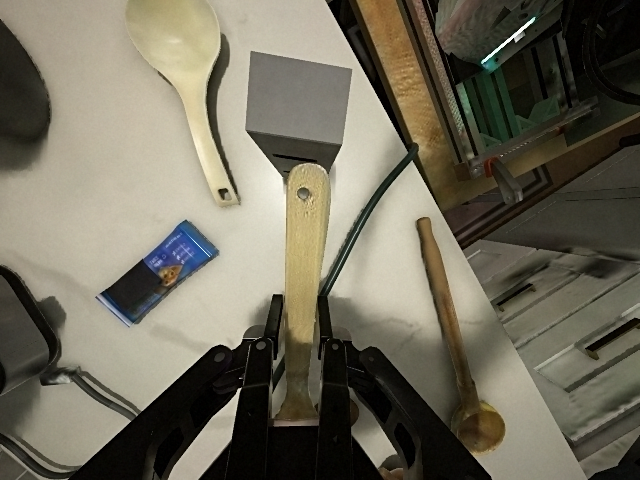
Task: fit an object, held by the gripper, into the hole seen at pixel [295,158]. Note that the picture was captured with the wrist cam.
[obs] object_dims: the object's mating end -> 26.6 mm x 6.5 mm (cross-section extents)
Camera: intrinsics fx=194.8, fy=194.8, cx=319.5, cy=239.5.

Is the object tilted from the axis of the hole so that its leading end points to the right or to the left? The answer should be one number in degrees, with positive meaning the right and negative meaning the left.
-4

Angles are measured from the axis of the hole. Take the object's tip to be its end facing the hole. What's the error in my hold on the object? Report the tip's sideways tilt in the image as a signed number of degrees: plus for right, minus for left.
-4°

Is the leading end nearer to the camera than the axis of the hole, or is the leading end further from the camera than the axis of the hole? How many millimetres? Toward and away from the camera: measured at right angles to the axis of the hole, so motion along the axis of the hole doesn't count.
Unclear from this view: somewhere between 24.0 mm nearer and 13.0 mm nearer. I'd look again from closer, or from another side.

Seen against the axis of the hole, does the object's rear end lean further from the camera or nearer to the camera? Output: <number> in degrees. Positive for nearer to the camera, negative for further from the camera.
-8

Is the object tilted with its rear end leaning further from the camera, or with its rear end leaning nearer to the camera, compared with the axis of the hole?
Further

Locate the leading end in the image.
(310,163)

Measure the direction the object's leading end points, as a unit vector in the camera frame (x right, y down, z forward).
[0.07, -0.96, -0.28]

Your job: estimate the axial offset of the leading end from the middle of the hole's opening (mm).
6.0 mm

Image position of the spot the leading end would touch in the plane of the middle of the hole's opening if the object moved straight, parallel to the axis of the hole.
(311,152)
